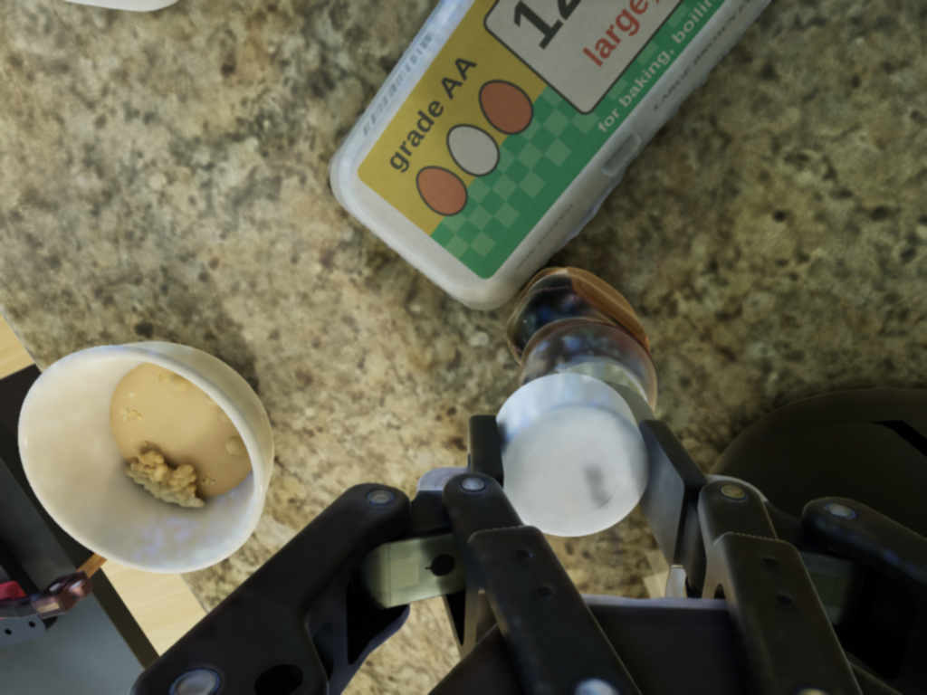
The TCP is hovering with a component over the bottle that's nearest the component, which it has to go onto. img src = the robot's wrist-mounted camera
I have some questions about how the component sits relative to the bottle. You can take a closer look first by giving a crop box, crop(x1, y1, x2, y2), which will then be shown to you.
crop(420, 210, 730, 520)
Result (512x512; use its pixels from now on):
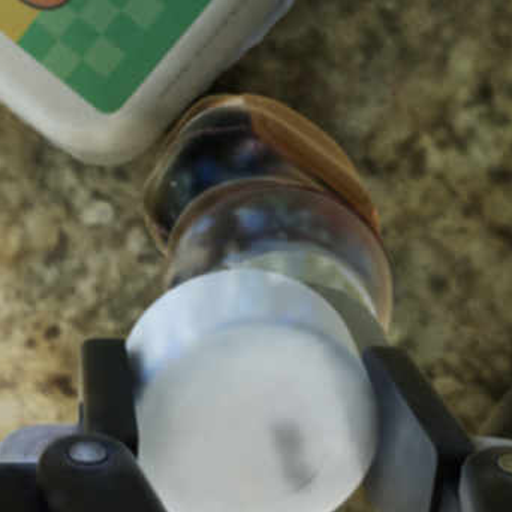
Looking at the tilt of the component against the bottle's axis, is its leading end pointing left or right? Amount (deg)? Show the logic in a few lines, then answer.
Leading end at [237, 379]
10 mm back along its center line: [245, 407]
If it were straight, that would be at [240, 407]
The difference has a component of 4.4 px right
At about 6.19 px/mm, that's 4.4 / 6.19 = 0.7 mm
Its back end leans asin(0.7 / 10) = 4° that way, so its leading end points left
=> Left, 4°
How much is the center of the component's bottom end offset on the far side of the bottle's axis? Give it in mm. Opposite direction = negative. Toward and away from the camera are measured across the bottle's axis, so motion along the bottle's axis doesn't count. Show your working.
Leading end at [237, 379], bottle at [294, 368]
Gap along the axis ≈ 15.9 mm
Pushed straight on, it lands at [232, 339]
Its miss has a component of 38.1 px closer to the camera
Scale that way ≈ 4.81 px/mm
Offset = 38.1 / 4.81 = 7.9 mm
=> -7.9
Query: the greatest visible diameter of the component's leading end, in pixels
239 px
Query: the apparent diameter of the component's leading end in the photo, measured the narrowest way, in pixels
212 px
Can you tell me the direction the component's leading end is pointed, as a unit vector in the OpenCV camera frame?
[0.03, -0.31, 0.95]
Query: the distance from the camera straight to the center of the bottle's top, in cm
19.6 cm
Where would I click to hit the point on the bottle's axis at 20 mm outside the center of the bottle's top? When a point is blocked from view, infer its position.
[307, 422]
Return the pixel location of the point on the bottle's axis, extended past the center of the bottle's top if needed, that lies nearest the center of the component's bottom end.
[304, 410]
